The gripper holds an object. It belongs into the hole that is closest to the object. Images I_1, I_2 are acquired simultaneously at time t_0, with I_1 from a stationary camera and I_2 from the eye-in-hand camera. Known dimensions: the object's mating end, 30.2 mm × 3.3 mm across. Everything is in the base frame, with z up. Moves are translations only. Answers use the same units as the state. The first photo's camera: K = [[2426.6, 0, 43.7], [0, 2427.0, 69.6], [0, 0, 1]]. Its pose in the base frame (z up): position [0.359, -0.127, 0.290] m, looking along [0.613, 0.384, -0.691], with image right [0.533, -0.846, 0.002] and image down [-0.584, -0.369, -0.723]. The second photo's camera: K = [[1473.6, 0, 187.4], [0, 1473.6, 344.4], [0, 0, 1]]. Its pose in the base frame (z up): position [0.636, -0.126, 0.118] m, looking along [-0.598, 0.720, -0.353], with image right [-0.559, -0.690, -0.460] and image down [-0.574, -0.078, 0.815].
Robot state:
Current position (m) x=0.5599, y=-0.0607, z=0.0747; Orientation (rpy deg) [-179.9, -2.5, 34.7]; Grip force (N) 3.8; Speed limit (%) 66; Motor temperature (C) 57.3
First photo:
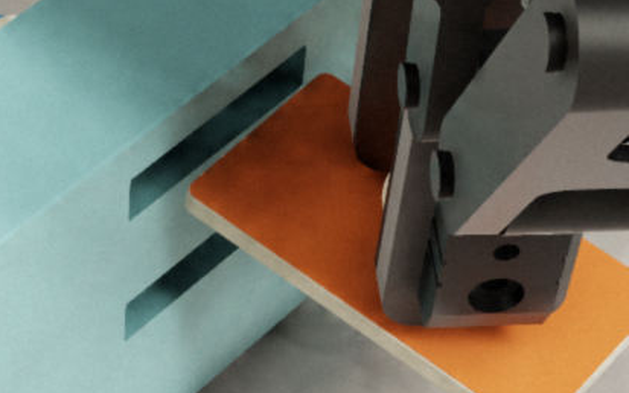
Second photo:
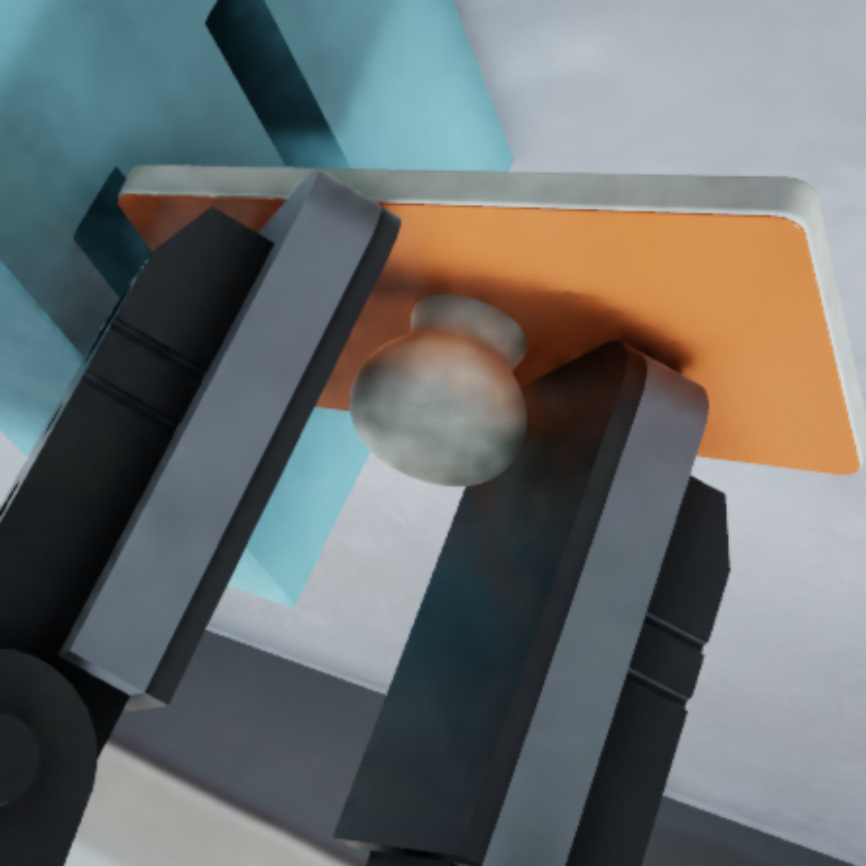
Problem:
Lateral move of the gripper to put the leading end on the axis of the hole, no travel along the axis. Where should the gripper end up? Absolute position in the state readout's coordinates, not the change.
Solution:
x=0.5566, y=-0.0600, z=0.0759
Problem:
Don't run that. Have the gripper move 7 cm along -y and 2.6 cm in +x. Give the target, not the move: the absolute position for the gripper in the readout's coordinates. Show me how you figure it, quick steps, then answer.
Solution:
Now at x=0.5599, y=-0.0607, z=0.0747
Move by x=0.0260, y=-0.0700, z=0.0000
x: 0.5599 + 0.0260 = 0.5859
y: -0.0607 - 0.0700 = -0.1307
z: 0.0747 + 0.0000 = 0.0747
=> x=0.5859, y=-0.1307, z=0.0747
